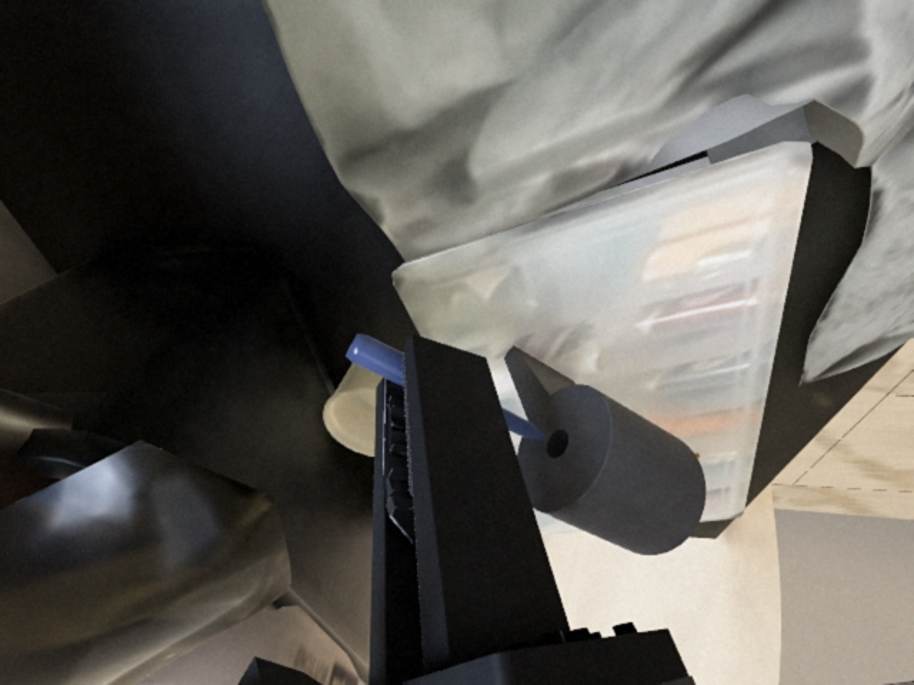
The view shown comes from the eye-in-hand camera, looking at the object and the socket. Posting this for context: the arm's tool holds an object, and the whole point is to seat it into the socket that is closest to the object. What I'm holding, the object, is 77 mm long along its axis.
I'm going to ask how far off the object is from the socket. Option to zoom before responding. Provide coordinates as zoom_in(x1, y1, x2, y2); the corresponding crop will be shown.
zoom_in(470, 380, 620, 530)
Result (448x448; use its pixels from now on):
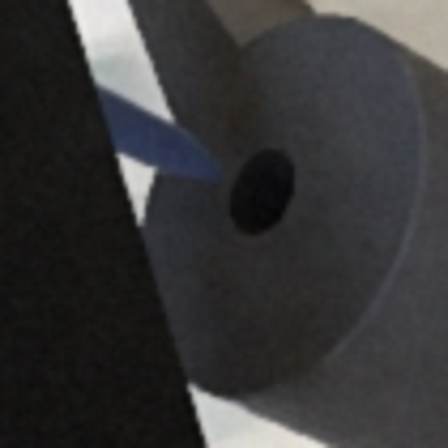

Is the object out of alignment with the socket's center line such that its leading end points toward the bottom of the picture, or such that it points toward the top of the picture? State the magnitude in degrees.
1° up

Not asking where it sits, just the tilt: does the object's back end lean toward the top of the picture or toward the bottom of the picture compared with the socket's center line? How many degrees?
1° down

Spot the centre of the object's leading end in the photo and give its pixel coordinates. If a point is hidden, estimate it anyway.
[218, 173]

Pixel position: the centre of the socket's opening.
[261, 190]

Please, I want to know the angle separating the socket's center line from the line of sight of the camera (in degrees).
53

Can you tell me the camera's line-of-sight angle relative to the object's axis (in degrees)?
56

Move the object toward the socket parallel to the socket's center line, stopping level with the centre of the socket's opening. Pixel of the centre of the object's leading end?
[253, 191]

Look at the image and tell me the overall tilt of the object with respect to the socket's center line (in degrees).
2

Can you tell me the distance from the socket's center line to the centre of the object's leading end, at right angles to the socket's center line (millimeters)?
1.6
